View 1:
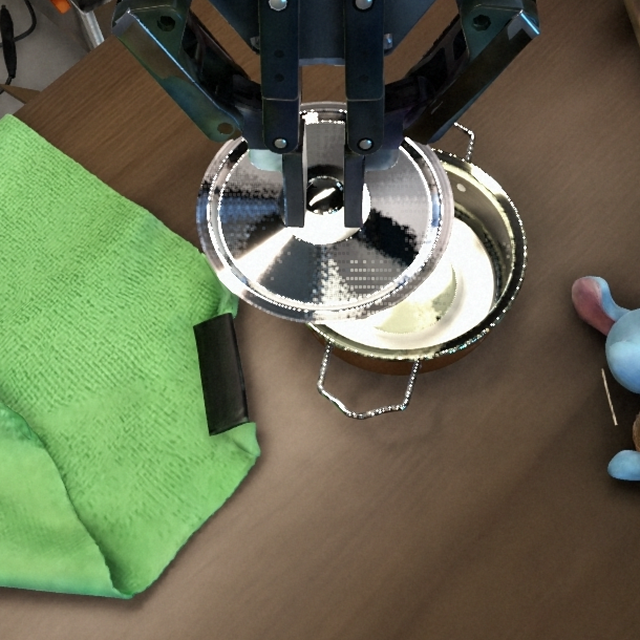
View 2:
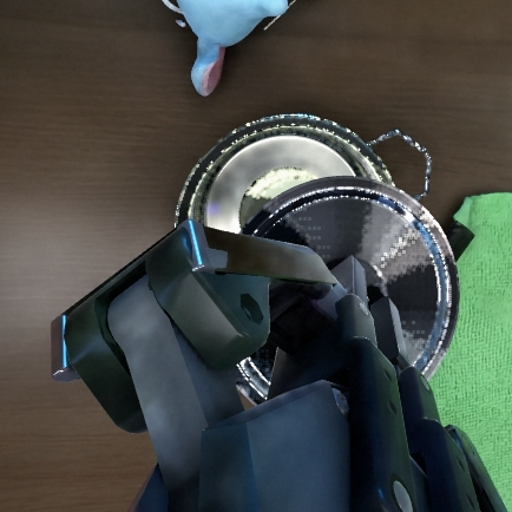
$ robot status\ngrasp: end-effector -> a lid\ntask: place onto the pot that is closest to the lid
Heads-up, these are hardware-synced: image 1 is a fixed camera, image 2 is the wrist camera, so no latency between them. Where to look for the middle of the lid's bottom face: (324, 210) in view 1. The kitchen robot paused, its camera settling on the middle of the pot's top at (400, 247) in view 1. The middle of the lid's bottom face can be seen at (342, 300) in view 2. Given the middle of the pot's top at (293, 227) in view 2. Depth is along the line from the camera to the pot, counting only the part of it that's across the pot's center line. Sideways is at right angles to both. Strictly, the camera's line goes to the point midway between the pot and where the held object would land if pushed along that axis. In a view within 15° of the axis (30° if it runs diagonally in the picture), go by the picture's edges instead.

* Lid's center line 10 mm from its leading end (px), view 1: (324, 196)
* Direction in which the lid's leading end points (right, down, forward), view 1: [0.06, 0.41, 0.91]
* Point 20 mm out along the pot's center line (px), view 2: (298, 238)
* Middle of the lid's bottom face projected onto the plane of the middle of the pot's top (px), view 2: (330, 279)
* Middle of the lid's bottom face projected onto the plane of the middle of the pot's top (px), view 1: (327, 243)
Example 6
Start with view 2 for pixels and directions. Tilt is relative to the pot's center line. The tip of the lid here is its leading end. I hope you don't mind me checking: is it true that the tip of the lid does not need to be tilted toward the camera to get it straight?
No
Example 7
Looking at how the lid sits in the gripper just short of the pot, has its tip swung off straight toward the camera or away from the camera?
Its tip has swung 2.7° away from the camera.
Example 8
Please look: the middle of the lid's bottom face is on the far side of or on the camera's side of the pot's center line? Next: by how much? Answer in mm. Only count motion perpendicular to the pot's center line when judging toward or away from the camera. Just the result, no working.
29 mm to the far side
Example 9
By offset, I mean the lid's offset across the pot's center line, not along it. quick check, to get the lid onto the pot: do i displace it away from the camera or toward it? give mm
toward the camera, 29 mm
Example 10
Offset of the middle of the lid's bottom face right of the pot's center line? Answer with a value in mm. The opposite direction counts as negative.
4
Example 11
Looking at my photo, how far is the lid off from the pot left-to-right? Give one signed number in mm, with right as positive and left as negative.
+4 mm
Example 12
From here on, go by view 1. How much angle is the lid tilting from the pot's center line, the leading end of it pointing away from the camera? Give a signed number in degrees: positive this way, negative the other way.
1.7
